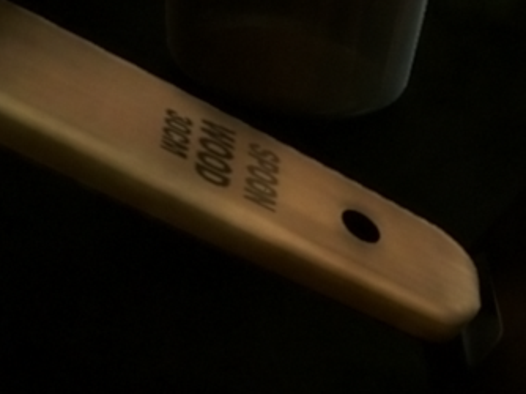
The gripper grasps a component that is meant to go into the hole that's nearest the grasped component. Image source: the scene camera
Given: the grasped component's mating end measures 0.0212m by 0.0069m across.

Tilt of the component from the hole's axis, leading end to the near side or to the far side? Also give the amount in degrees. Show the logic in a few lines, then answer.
Leading end at [470, 304]
50 mm back along its center line: [142, 138]
If it were straight, that would be at [156, 112]
The difference has a component of 0.1 px to the near side
At about 1.5 px/mm, that's 0.1 / 1.5 = 0.1 mm
Its rear end leans asin(0.1 / 50) = 0° that way
=> 0°
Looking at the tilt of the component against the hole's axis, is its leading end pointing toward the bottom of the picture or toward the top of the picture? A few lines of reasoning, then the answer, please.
Leading end at [470, 304]
50 mm back along its center line: [142, 138]
If it were straight, that would be at [156, 112]
The difference has a component of 29.1 px toward the bottom of the picture
At about 7.94 px/mm, that's 29.1 / 7.94 = 3.7 mm
Its rear end leans asin(3.7 / 50) = 4° that way, so its leading end points toward the top of the picture
=> up
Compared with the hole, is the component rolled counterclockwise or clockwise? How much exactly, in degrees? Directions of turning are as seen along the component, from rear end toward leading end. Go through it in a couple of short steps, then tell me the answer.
Across its leading end, its midline runs from [457, 318] to [483, 290]
Matched to the hole, that would run from [457, 320] to [483, 288]
So it's rolled about 8° clockwise
=> 8° clockwise
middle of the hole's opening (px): [476, 309]
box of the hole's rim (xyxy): [453, 252, 502, 369]
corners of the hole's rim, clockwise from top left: [484, 252], [502, 333], [468, 369], [453, 287]
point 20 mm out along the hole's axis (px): [363, 239]
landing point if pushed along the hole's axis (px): [476, 308]
